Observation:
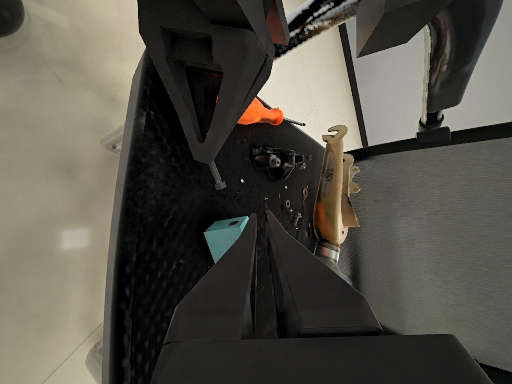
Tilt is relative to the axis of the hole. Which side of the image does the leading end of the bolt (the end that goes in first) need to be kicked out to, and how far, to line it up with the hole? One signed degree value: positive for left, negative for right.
4°
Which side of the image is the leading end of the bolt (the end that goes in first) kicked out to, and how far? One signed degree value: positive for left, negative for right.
-4°
